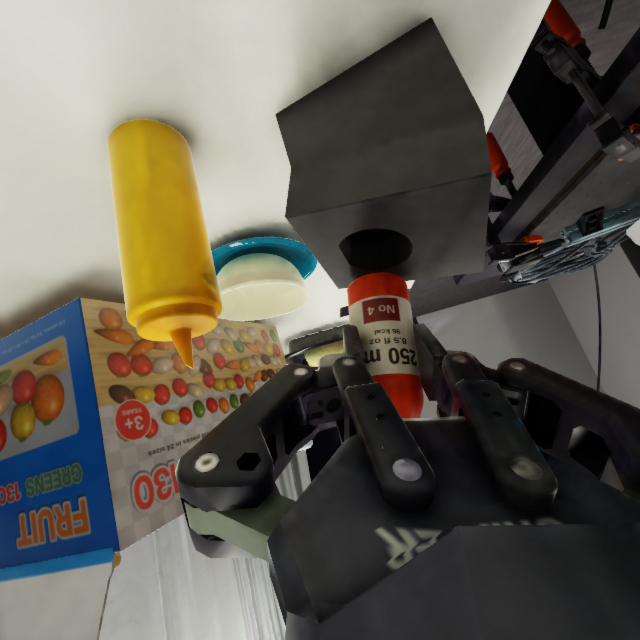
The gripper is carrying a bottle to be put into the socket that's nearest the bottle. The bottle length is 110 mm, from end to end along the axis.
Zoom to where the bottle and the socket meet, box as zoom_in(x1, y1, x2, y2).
zoom_in(200, 140, 490, 430)
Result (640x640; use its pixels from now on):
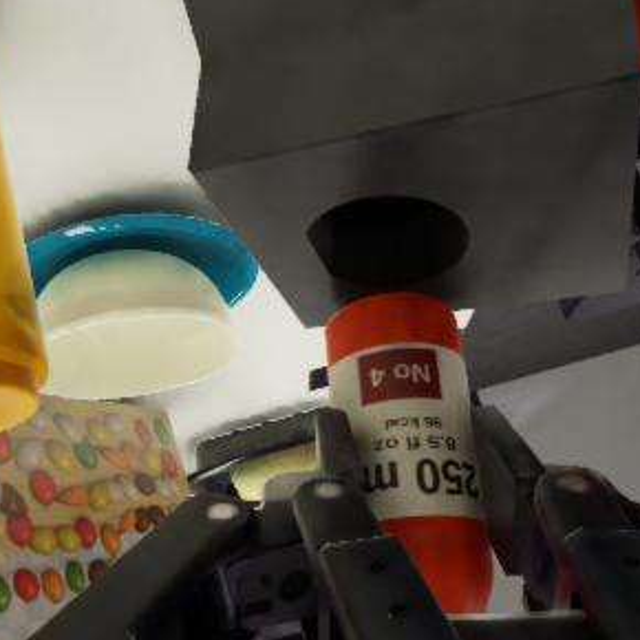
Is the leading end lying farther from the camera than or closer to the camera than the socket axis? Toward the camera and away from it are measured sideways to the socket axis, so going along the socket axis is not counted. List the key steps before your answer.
Leading end at (387, 321), socket at (385, 245)
Gap along the axis ≈ 6.2 mm
Pushed straight in, it lands at (388, 299)
Its miss has a component of 53.2 px farther from the camera
Scale that way ≈ 2.21 px/mm
Offset = 53.2 / 2.21 = 24.1 mm
Answer: Farther
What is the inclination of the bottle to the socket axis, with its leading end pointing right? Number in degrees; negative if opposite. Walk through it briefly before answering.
Leading end at (387, 321)
50 mm back along its center line: (411, 519)
If it were straight, that would be at (386, 520)
The difference has a component of 25.3 px right
At about 4.58 px/mm, that's 25.3 / 4.58 = 5.5 mm
Its tail end leans asin(5.5 / 50) = 6° that way, so its leading end points left
Answer: -6
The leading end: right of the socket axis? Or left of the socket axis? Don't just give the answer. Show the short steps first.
Leading end at (387, 321), socket at (385, 245)
Gap along the axis ≈ 6.2 mm
Pushed straight in, it lands at (388, 299)
Its miss has a component of 3.4 px right
Scale that way ≈ 4.3 px/mm
Offset = 3.4 / 4.3 = 0.8 mm
Answer: Right
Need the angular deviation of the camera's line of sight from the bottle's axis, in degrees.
62 degrees
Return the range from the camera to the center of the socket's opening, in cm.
17.0 cm
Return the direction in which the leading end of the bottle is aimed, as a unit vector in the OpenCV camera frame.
[-0.04, -0.92, 0.40]
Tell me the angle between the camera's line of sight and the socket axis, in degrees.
57 degrees
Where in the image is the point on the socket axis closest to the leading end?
(384, 269)
